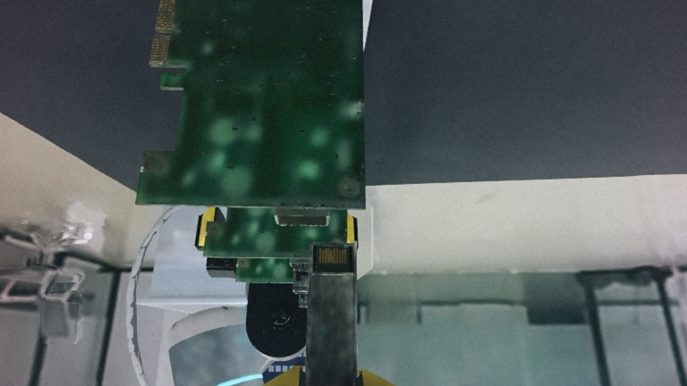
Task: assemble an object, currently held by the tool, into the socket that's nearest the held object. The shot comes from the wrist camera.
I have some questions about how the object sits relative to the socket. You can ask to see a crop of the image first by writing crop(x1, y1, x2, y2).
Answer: crop(220, 96, 510, 386)
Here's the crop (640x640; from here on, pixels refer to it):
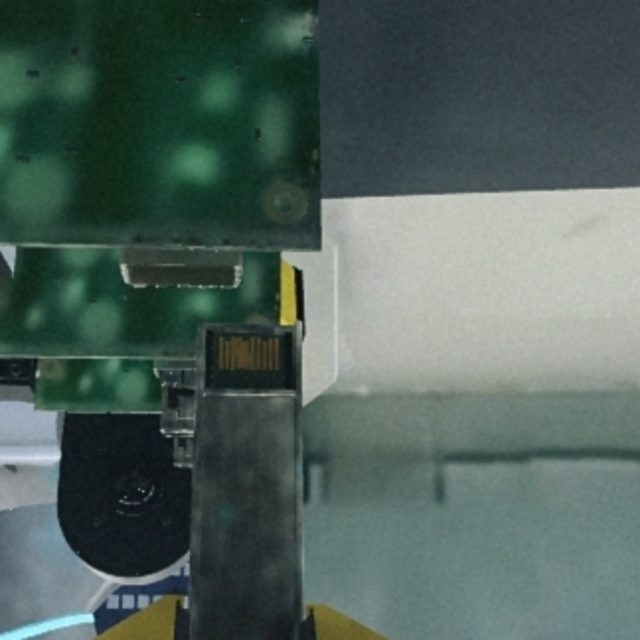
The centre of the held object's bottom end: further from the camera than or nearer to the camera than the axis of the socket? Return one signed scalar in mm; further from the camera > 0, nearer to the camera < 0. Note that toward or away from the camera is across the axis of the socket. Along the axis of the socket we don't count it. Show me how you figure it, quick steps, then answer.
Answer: Leading end at (248, 321), socket at (182, 275)
Gap along the axis ≈ 5.1 mm
Pushed straight in, it lands at (249, 284)
Its miss has a component of 7.5 px further from the camera
Scale that way ≈ 1.98 px/mm
Offset = 7.5 / 1.98 = 3.8 mm
So: 3.8
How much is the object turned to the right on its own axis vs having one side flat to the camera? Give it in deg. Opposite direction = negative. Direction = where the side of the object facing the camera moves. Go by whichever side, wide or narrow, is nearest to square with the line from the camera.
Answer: 4
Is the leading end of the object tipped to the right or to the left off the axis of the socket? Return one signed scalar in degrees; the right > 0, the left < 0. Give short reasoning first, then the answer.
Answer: Leading end at (248, 321)
30 mm back along its center line: (245, 559)
If it were straight, that would be at (245, 558)
The difference has a component of 0.4 px to the left
At about 8.11 px/mm, that's 0.4 / 8.11 = 0.0 mm
Its rear end leans asin(0.0 / 30) = 0° that way
So: 0
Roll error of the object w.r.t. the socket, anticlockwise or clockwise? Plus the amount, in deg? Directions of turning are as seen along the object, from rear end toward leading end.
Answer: 2 degrees clockwise
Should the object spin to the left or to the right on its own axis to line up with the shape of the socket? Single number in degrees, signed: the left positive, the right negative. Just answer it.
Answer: 2
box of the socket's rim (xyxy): [124, 264, 236, 286]
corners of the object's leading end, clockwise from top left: (197, 312), (303, 315), (296, 329), (196, 327)
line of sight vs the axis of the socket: 74 degrees
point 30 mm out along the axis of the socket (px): (173, 514)
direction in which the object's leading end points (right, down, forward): [0.00, -0.94, 0.34]
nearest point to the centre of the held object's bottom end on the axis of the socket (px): (180, 313)
